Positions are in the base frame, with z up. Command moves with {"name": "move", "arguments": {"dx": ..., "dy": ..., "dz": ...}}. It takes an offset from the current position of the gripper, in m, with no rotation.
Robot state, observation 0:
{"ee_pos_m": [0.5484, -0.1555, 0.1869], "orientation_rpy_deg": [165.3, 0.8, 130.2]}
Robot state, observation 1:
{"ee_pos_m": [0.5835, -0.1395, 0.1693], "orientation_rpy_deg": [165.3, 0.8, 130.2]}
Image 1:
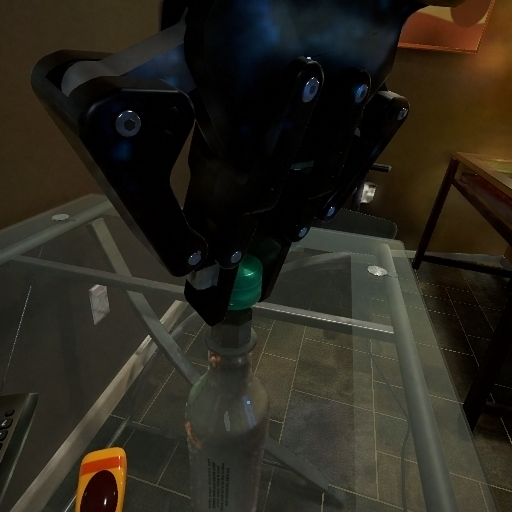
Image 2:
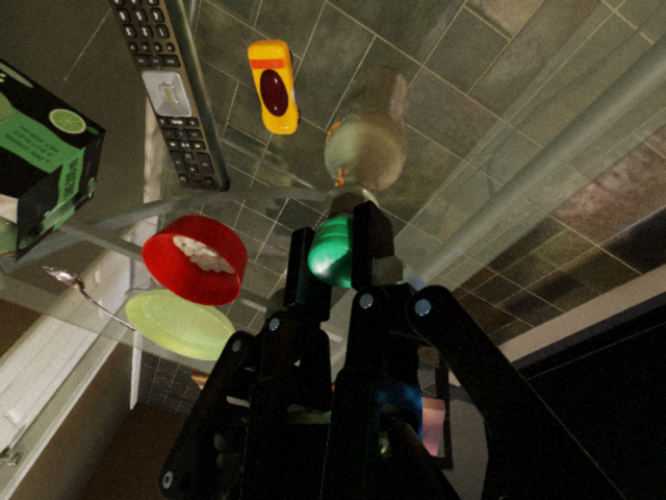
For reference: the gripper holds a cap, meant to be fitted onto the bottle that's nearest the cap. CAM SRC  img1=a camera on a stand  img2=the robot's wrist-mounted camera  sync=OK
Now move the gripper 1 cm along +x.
{"name": "move", "arguments": {"dx": 0.0100, "dy": 0.0000, "dz": 0.0000}}
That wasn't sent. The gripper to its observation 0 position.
{"name": "move", "arguments": {"dx": -0.0351, "dy": -0.0160, "dz": 0.0176}}
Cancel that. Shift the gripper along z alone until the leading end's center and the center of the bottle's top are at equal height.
{"name": "move", "arguments": {"dx": 0.0000, "dy": 0.0000, "dz": -0.0097}}
